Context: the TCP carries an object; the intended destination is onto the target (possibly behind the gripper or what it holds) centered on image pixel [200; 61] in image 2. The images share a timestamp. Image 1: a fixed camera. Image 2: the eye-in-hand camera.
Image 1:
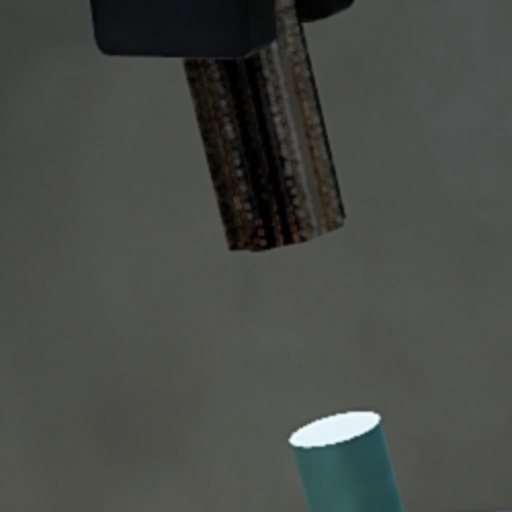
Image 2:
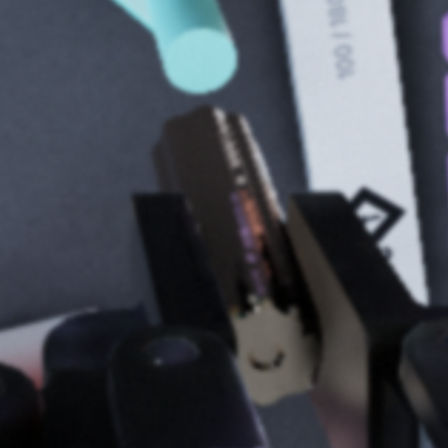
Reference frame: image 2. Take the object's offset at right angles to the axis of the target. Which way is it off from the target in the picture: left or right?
Left
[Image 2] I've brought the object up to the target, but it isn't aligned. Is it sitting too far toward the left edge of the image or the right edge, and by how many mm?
The left edge, 3.6 mm
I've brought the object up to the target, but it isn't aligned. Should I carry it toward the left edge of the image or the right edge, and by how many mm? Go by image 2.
The right edge, 3.6 mm
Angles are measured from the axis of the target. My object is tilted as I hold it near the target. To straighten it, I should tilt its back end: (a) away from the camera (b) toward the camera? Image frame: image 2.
a
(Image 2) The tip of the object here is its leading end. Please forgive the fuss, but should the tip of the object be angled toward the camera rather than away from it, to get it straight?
Yes
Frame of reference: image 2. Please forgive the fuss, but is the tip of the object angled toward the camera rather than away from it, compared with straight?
No
